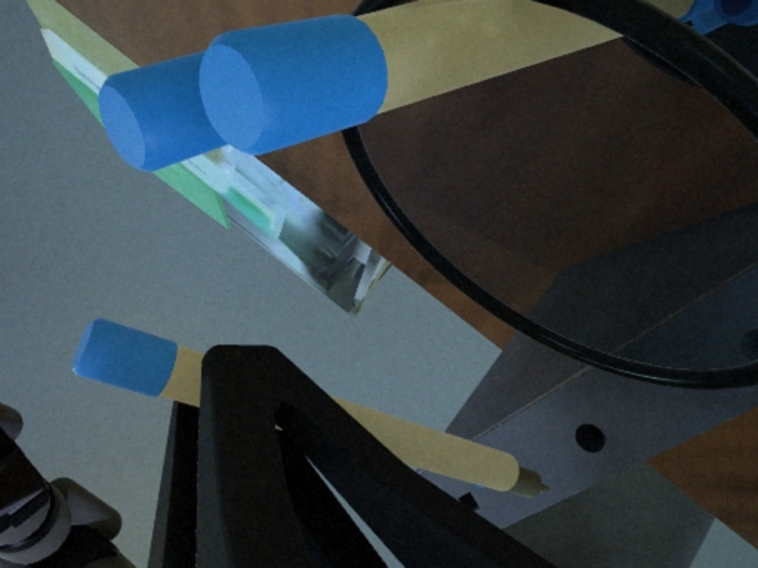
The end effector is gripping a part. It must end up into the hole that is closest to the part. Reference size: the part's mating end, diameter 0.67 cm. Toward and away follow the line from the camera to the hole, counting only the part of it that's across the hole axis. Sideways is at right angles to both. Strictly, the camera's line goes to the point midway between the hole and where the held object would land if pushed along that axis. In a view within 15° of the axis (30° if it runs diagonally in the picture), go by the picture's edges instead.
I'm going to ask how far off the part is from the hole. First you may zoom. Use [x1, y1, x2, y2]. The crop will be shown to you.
[440, 328, 680, 568]
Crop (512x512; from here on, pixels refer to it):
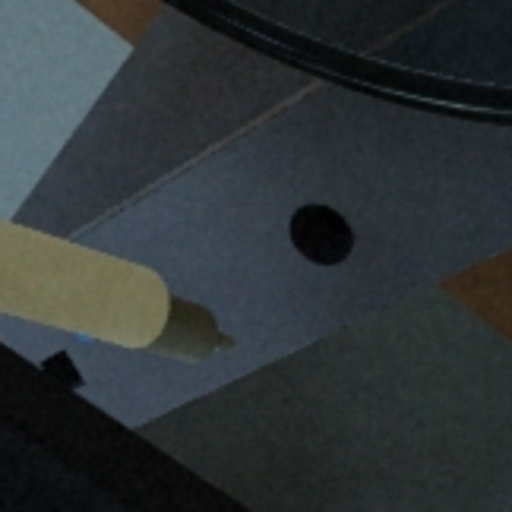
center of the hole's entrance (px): [320, 234]
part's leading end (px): [233, 345]
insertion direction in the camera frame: [0.62, -0.16, 0.77]
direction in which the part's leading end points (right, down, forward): [0.78, 0.36, 0.50]
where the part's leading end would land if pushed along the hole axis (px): [315, 259]
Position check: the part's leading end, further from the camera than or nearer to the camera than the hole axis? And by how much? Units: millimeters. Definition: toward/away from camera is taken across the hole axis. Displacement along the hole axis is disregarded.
further, 3.3 mm
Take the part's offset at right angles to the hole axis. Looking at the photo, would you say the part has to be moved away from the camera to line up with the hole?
No
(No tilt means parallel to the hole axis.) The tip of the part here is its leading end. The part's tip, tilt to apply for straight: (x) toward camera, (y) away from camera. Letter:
x
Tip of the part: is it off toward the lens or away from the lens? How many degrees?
Away from the lens, 12.8°
